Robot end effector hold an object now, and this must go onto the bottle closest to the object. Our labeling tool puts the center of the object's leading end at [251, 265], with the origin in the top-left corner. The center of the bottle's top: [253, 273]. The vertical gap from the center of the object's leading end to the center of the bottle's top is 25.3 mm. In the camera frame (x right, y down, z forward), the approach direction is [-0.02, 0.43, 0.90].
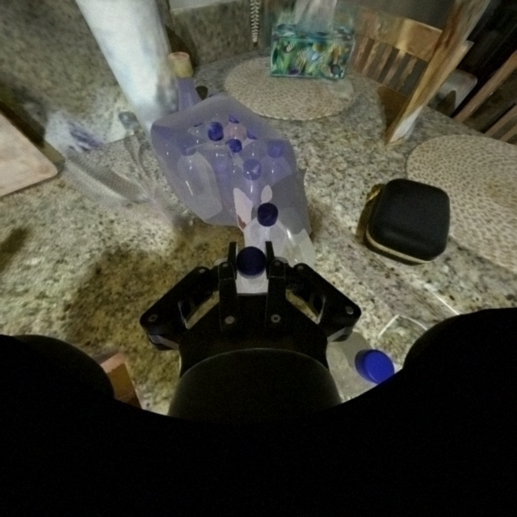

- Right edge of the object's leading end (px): [265, 265]
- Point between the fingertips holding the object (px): [250, 249]
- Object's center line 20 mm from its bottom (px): [250, 259]
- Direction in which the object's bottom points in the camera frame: [-0.02, 0.32, 0.95]
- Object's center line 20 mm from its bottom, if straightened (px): [250, 257]
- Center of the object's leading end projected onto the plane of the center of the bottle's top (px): [251, 273]

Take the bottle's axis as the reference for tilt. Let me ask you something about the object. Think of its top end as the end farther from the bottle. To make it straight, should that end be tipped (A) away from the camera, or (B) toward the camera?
A
